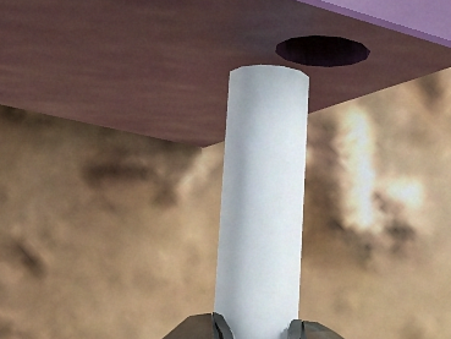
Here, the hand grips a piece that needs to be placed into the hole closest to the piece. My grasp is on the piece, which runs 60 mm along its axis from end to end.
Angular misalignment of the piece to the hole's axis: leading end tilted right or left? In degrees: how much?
0°
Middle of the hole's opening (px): (322, 51)
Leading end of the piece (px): (268, 77)
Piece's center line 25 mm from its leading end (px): (254, 335)
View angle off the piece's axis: 72°
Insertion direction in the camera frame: [0.08, -0.97, 0.25]
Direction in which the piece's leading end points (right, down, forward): [0.07, -0.97, 0.25]
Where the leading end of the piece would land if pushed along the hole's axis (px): (270, 50)
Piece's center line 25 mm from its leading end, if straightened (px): (252, 335)
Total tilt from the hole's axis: 0°
